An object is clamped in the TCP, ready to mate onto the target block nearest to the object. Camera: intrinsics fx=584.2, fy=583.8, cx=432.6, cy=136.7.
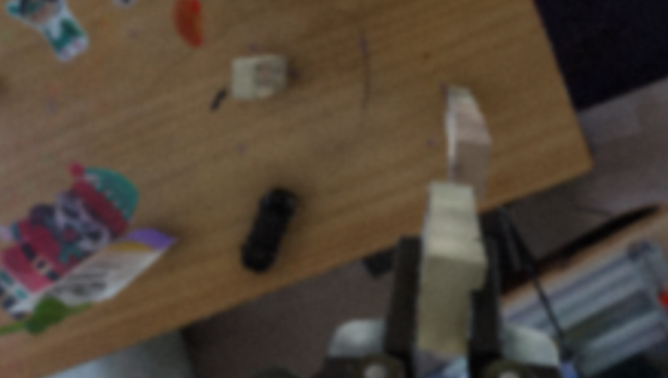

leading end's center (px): [445, 215]
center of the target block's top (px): [470, 171]
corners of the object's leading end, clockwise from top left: [430, 180], [471, 186], [460, 250], [420, 244]
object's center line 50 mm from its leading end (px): [446, 268]
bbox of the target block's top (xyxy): [448, 139, 492, 203]
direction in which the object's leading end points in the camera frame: [0.02, -0.17, 0.99]

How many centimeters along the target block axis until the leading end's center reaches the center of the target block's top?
Unclear when looking along the axis: roughly 1.70 to 4.20 cm. A look from the side would settle it.
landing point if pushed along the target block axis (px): [445, 196]

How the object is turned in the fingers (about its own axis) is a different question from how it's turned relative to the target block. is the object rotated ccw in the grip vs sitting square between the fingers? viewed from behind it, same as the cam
no

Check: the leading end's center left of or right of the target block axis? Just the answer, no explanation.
left

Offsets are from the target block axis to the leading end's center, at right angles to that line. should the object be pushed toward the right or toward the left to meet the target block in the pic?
toward the right

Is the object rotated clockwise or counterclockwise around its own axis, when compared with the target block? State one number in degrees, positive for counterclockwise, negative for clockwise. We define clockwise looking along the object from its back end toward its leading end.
-3

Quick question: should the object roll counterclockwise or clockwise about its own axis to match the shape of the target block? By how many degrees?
counterclockwise, 3°

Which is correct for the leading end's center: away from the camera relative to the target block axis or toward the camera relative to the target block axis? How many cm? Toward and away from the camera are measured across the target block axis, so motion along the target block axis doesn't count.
away, 0.98 cm

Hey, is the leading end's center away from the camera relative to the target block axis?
yes

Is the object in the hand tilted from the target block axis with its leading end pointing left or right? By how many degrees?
left, 1°
